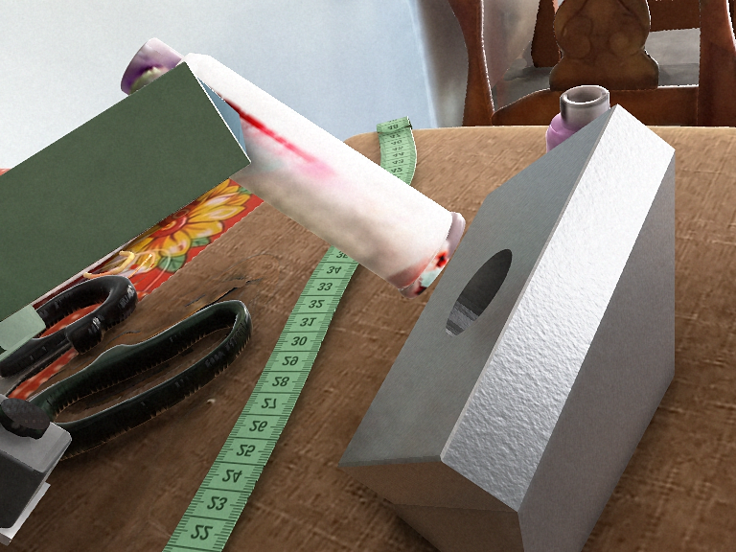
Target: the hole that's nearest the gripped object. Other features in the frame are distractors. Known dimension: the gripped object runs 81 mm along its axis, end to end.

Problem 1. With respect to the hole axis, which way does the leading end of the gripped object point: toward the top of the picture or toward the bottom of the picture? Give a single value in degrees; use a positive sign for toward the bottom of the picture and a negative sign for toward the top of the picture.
-1
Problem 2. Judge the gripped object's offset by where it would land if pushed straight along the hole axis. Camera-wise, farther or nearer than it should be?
Nearer
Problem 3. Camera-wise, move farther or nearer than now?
Farther
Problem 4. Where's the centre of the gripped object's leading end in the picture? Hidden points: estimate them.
[436, 258]
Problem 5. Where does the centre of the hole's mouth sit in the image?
[478, 292]
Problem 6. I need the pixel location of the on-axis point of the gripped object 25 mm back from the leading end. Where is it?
[349, 199]
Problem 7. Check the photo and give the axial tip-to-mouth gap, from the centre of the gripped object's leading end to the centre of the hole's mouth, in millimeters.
13.8
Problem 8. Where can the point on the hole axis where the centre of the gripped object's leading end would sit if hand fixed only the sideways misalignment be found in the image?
[433, 260]
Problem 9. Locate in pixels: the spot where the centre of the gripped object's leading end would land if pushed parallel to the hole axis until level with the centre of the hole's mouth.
[481, 291]
